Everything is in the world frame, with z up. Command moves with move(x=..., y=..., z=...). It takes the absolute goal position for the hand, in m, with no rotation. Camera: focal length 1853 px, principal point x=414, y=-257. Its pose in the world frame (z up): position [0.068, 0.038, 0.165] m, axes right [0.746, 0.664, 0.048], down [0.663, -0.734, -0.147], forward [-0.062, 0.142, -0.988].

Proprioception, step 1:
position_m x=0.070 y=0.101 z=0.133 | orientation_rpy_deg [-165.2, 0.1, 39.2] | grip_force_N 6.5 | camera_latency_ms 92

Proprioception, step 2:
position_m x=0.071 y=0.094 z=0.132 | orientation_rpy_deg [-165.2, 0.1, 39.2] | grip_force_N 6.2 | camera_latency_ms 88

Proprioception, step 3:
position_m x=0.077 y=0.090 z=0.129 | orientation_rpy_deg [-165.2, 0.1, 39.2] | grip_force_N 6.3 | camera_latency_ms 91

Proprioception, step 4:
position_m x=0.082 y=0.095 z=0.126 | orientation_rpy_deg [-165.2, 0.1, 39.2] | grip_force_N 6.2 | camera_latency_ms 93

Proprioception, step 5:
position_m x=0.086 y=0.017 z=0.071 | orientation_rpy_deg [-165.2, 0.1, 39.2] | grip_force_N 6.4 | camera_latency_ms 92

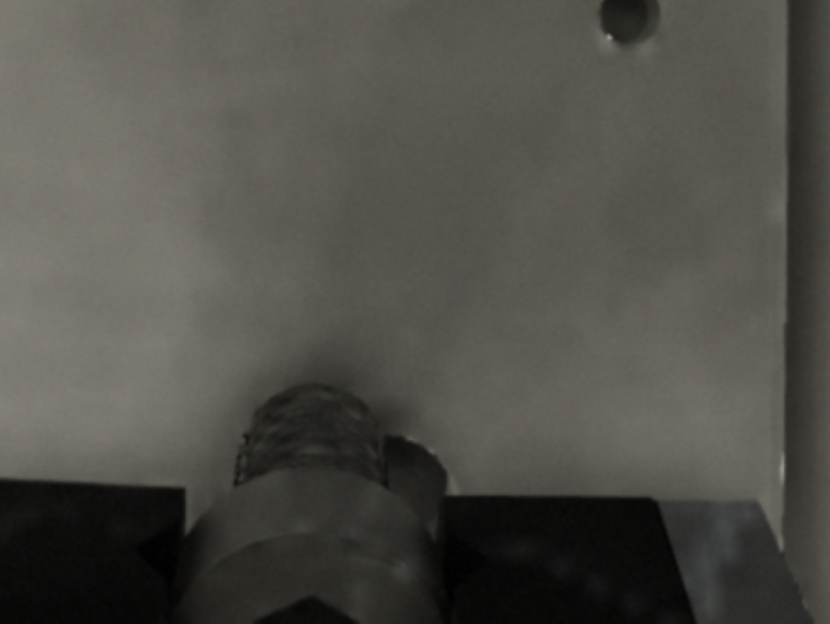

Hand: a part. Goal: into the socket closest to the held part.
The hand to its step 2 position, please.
move(x=0.071, y=0.094, z=0.132)
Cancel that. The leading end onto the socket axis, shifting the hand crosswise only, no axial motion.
move(x=0.092, y=0.017, z=0.071)
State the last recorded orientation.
[-165.2, 0.1, 39.2]
